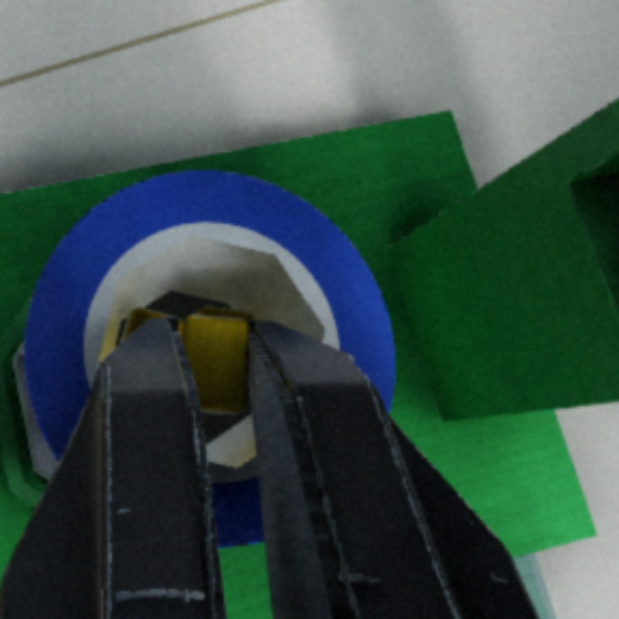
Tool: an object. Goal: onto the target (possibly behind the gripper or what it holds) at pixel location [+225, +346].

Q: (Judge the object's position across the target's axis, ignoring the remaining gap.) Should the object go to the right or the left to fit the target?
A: It should go to the right.
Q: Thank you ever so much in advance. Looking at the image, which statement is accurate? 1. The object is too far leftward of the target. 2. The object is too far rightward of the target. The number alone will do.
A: 1
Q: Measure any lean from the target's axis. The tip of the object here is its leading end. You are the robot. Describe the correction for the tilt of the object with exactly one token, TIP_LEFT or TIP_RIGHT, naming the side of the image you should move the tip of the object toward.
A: TIP_LEFT
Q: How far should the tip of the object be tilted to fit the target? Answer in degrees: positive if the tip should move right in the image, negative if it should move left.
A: -6°
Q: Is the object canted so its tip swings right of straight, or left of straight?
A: Right
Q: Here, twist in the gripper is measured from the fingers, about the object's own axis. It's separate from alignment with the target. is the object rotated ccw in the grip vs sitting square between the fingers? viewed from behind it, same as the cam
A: no
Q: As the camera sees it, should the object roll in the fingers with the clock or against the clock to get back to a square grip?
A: against the clock
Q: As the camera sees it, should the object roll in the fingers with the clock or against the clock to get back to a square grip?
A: against the clock
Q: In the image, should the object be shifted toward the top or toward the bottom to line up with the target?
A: Toward the top
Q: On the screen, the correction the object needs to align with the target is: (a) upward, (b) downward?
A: (a) upward
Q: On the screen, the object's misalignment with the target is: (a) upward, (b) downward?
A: (b) downward
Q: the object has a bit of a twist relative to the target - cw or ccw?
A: ccw
